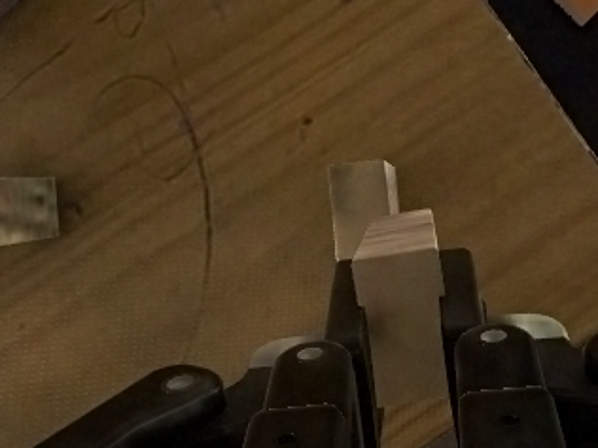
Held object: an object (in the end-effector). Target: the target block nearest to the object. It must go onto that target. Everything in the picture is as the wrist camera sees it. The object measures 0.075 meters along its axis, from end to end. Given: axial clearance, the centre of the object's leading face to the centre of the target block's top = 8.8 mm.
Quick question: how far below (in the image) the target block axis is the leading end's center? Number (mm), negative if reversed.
12.4

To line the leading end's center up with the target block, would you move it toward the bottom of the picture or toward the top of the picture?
up

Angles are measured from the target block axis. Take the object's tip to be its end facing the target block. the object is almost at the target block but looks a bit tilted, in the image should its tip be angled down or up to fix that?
its tip should be angled down.

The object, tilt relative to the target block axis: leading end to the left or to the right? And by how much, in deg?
left, 0.7°

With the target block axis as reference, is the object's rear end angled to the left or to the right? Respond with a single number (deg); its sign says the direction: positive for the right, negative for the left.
0.7

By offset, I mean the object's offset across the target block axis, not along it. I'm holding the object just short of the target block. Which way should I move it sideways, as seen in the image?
Left.

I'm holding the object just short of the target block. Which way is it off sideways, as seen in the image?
Right.

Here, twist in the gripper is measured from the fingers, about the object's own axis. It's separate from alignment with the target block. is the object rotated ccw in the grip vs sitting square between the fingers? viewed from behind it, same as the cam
yes

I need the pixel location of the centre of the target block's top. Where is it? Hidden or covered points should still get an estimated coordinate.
[360, 210]

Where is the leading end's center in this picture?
[409, 263]

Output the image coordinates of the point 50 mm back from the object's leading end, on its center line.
[409, 298]

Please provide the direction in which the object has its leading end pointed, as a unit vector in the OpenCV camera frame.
[0.08, 0.08, 0.99]

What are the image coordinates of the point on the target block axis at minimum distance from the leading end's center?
[358, 212]

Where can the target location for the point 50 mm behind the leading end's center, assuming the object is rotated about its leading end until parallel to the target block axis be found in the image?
[406, 288]

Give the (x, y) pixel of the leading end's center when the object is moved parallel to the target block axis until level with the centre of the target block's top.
[410, 259]
